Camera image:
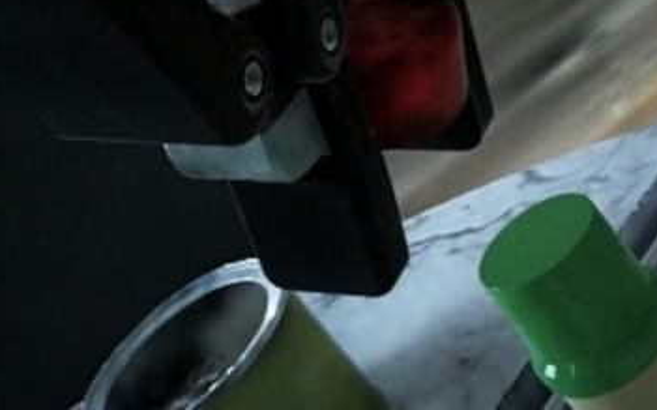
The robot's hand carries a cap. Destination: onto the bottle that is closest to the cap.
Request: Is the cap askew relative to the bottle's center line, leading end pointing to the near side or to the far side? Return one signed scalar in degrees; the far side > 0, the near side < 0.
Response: 19
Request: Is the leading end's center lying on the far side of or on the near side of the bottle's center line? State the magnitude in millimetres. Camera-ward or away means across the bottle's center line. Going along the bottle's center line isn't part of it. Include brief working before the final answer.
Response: Leading end at (383, 97), bottle at (534, 239)
Gap along the axis ≈ 37.7 mm
Pushed straight on, it lands at (525, 283)
Its miss has a component of 29.2 px to the near side
Scale that way ≈ 3.07 px/mm
Offset = 29.2 / 3.07 = 9.5 mm
So: near side, 9.5 mm
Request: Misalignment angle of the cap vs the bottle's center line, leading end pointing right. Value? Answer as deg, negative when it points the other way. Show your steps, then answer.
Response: Leading end at (383, 97)
10 mm back along its center line: (373, 41)
If it were straight, that would be at (342, 45)
The difference has a component of 26.9 px right
At about 7.16 px/mm, that's 26.9 / 7.16 = 3.8 mm
Its top leans asin(3.8 / 10) = 22° that way, so its leading end points left
So: -22
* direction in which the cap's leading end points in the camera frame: [0.11, 0.78, 0.61]
